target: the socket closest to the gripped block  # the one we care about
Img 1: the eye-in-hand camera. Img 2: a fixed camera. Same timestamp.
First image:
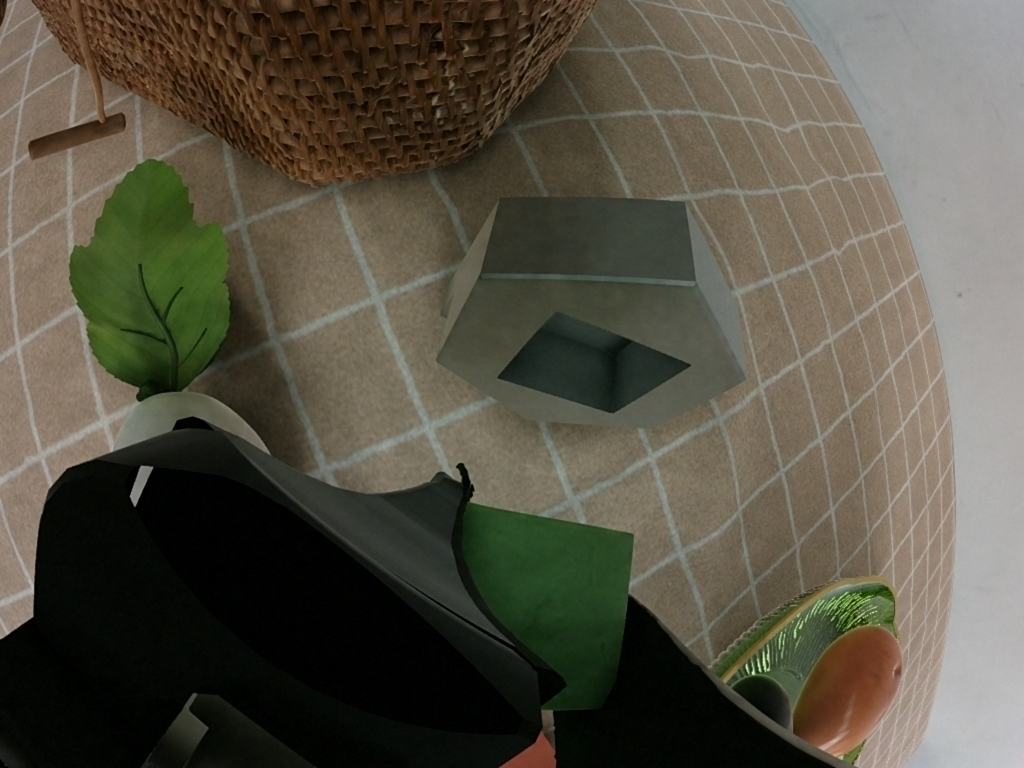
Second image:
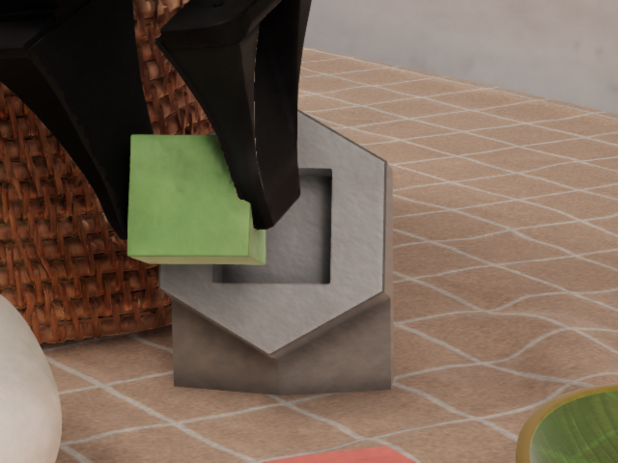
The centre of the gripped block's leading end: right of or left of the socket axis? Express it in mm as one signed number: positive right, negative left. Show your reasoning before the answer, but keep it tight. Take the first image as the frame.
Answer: Leading end at (516, 523), socket at (589, 371)
Gap along the axis ≈ 40.0 mm
Pushed straight in, it lands at (541, 352)
Its miss has a component of 49.6 px left
Scale that way ≈ 4.15 px/mm
Offset = 49.6 / 4.15 = 12.0 mm
=> -12.0
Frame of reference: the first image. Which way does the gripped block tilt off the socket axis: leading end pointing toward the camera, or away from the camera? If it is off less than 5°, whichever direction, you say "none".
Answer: none
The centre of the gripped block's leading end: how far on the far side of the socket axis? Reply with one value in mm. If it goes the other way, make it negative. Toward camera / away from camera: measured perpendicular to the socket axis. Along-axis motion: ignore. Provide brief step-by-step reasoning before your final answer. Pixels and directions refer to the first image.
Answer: Leading end at (516, 523), socket at (589, 371)
Gap along the axis ≈ 40.0 mm
Pushed straight in, it lands at (541, 352)
Its miss has a component of 13.7 px toward the camera
Scale that way ≈ 2.07 px/mm
Offset = 13.7 / 2.07 = 6.6 mm
=> -6.6
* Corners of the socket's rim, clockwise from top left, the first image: (553, 310), (693, 364), (612, 414), (496, 378)
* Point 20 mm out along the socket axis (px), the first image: (582, 448)
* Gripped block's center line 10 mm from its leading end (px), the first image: (508, 571)
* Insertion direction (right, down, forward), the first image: [0.15, -0.88, 0.44]
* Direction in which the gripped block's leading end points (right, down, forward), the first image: [0.15, -0.89, 0.44]
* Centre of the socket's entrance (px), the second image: (272, 225)
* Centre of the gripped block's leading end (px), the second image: (208, 207)
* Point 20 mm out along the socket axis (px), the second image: (263, 218)
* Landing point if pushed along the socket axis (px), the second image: (228, 221)
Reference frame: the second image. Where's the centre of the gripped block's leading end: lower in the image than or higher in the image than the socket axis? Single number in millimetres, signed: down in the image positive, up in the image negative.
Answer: -1.5
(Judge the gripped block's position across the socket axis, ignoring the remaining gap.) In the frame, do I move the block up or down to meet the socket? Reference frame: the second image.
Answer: down
